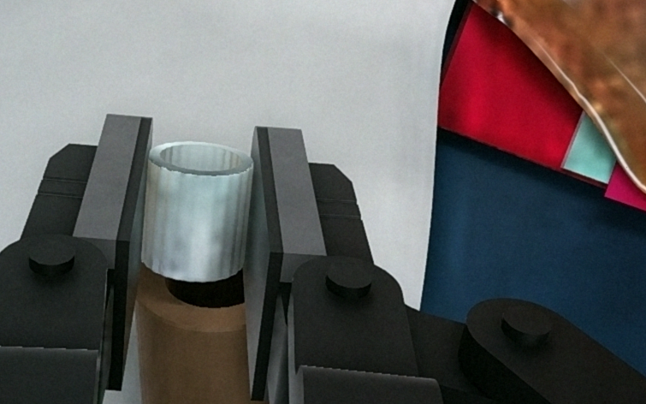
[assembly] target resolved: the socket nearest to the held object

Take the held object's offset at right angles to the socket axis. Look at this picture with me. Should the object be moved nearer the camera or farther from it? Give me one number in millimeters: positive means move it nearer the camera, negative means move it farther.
-6.9 mm
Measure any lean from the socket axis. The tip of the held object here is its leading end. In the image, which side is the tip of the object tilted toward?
Left
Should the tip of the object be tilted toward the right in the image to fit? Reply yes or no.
yes
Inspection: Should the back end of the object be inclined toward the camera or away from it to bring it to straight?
The back end should be inclined 9.1° toward the camera.
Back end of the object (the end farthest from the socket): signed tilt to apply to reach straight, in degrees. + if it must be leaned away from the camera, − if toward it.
-9.1°
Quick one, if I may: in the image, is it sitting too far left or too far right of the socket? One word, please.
left
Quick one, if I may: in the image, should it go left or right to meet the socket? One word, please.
right
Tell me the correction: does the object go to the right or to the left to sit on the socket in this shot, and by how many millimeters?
To the right, 3.7 millimeters
